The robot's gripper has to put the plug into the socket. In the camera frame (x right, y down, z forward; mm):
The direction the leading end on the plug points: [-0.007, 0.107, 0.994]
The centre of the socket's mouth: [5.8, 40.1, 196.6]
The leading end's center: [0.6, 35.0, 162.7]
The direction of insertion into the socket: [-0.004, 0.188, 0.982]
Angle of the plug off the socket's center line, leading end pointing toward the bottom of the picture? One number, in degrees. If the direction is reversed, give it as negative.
-4.7
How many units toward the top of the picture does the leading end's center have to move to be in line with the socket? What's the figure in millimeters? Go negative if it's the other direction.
1.3
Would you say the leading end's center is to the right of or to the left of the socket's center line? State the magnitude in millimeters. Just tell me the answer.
5.4 mm left
